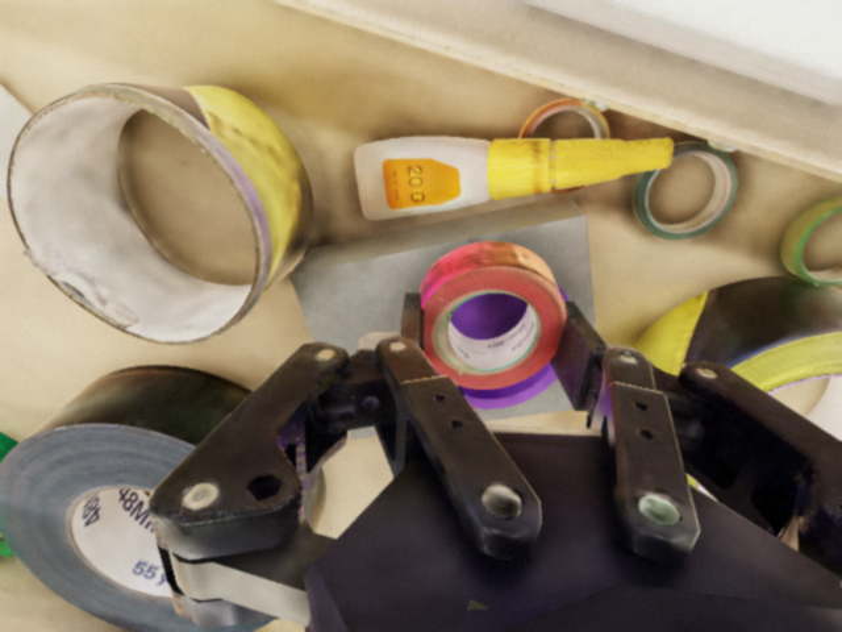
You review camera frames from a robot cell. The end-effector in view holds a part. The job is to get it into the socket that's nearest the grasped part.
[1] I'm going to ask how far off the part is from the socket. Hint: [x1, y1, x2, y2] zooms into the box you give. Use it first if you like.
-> [310, 60, 700, 450]
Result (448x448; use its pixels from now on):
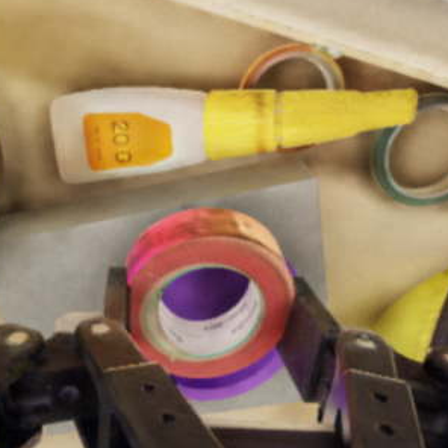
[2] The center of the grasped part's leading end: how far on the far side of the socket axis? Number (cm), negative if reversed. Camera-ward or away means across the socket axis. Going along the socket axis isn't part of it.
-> -1.80
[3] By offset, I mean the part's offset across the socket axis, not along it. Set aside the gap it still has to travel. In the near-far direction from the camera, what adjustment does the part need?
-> Move it farther from the camera.
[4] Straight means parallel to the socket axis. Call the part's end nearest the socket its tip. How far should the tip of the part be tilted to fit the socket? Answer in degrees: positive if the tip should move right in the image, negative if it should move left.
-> +2°
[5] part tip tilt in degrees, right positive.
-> -2
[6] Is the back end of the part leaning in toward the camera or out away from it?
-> away
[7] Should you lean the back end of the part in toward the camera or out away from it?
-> toward
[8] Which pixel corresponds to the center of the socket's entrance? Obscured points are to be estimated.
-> [207, 321]
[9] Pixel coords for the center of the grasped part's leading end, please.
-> [201, 281]
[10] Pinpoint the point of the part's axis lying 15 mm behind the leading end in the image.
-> [207, 309]
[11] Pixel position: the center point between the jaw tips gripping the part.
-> [200, 295]
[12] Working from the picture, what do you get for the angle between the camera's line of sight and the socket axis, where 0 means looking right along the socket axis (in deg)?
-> 30 degrees
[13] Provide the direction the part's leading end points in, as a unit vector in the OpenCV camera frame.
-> [0.00, -0.58, 0.81]
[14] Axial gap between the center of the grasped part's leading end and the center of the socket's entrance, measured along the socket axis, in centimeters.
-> 0.53 cm
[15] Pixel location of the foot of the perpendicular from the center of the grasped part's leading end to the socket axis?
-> [208, 329]
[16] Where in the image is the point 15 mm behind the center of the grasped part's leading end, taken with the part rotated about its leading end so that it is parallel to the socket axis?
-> [204, 302]
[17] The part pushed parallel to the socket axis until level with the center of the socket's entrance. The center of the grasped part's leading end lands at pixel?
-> [200, 274]
